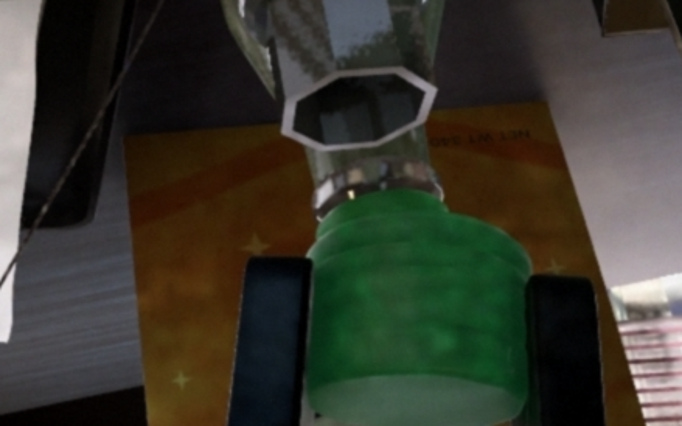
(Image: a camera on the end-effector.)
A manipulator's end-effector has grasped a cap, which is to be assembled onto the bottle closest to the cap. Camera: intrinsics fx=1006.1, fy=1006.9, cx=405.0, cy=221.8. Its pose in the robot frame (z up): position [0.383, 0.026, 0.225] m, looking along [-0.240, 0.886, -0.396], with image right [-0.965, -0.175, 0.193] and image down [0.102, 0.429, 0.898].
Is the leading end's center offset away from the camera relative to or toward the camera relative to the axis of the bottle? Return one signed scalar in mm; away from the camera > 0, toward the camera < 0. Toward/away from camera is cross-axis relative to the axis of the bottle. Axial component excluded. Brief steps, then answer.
Leading end at (418, 253), bottle at (358, 111)
Gap along the axis ≈ 21.4 mm
Pushed straight on, it lands at (384, 95)
Its miss has a component of 9.9 px toward the camera
Scale that way ≈ 4.06 px/mm
Offset = 9.9 / 4.06 = 2.4 mm
So: -2.4
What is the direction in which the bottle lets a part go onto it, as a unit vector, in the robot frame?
[0.00, 0.00, -1.00]
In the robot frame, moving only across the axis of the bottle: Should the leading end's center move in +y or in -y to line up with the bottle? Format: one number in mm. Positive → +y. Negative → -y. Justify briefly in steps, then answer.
Move right ≈ -3.5 mm, along [-0.97, -0.25, 0.00]
Move away from the camera ≈ 2.4 mm, along [-0.25, 0.97, 0.00]
y: -3.5 × -0.25 + 2.4 × 0.97 = 3.2 mm
So: 3.2
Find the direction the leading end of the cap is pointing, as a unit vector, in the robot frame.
[-0.22, -0.01, -0.98]
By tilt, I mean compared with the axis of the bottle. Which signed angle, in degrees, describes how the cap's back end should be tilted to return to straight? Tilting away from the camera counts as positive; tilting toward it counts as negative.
+3°
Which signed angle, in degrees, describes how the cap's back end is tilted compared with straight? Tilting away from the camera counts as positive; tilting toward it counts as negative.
-3°
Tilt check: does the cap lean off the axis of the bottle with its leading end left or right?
Right
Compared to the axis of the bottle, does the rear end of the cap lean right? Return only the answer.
No
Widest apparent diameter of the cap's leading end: 220 px
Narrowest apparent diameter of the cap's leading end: 90 px
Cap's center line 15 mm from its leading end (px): (415, 378)
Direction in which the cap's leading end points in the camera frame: [0.03, -0.90, 0.43]
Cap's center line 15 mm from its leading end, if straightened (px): (445, 377)
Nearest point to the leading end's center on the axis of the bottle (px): (390, 266)
